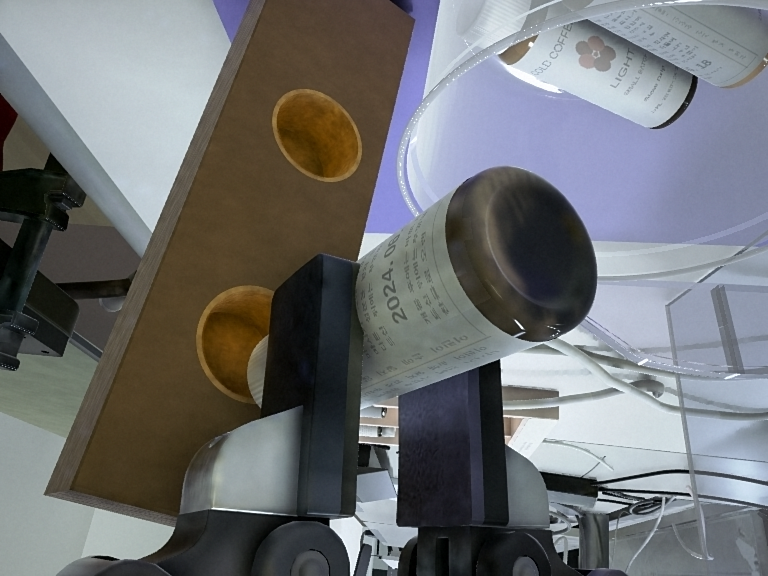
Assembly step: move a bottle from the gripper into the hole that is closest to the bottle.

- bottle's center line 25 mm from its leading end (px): (343, 348)
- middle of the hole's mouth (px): (255, 343)
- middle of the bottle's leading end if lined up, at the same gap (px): (263, 339)
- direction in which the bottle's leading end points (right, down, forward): [-0.52, 0.33, 0.79]
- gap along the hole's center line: 4 mm
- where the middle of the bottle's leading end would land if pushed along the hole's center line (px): (282, 380)
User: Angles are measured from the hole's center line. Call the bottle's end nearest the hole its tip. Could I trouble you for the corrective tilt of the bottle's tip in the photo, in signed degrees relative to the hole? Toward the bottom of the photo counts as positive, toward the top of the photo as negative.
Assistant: -3.4°
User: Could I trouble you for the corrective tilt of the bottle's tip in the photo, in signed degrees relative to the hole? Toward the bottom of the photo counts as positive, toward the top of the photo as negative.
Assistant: -3.4°
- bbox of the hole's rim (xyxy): [201, 290, 304, 398]
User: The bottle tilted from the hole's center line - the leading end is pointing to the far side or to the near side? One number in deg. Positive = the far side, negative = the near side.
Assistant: 1.2
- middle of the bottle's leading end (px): (290, 376)
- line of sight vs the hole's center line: 26.5°
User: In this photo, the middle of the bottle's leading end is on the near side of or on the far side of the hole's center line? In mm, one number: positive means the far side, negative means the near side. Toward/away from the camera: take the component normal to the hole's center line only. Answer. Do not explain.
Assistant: 2
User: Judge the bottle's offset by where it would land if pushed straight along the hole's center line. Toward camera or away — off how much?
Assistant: 2 mm away from the camera.
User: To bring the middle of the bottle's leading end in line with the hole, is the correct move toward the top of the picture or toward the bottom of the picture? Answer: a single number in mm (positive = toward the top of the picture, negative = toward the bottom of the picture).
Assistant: 10
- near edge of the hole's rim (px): (206, 364)
